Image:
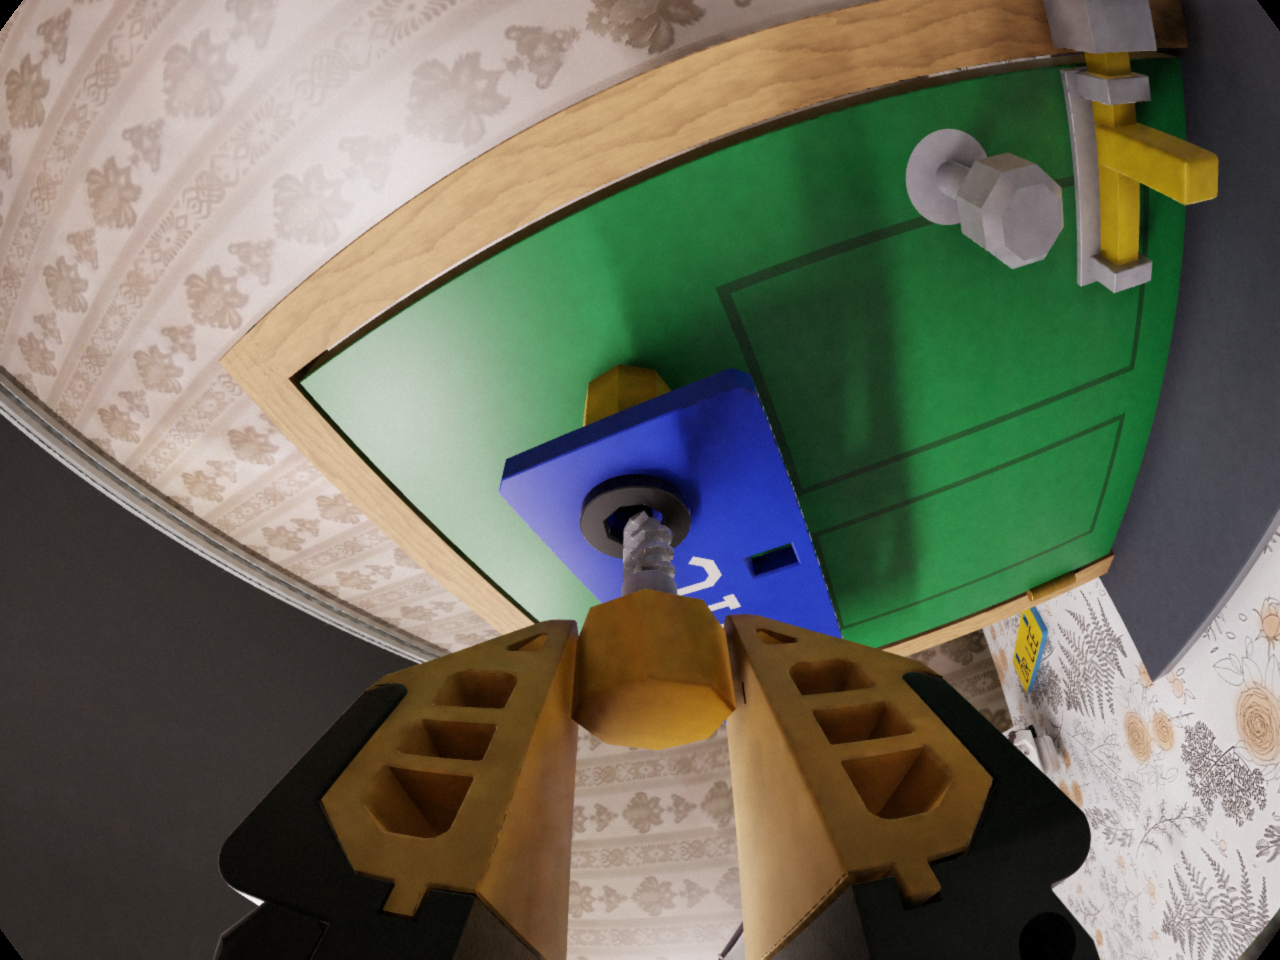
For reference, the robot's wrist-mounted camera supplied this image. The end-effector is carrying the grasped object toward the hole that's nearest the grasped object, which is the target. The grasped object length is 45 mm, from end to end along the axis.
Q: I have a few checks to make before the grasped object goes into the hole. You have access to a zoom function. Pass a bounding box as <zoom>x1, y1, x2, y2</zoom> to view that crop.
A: <zoom>530, 390, 830, 690</zoom>
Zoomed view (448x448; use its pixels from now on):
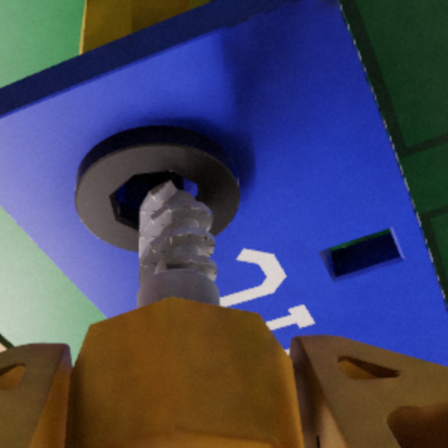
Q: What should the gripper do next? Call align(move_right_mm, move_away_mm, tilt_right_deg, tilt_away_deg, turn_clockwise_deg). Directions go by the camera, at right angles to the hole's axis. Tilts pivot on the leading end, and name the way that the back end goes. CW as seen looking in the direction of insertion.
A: align(-2.6, 1.5, 1, 6, 0)
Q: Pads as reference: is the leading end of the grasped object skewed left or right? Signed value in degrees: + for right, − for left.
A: -0.3
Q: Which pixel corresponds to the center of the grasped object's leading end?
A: (175, 204)
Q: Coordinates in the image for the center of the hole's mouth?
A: (157, 203)
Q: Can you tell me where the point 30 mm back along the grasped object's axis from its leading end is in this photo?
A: (180, 377)
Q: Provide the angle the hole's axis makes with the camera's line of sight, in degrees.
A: 48.3°
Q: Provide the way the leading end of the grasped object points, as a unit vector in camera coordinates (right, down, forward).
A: [-0.01, -0.60, 0.80]
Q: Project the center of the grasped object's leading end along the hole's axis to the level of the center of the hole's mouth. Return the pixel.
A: (175, 195)
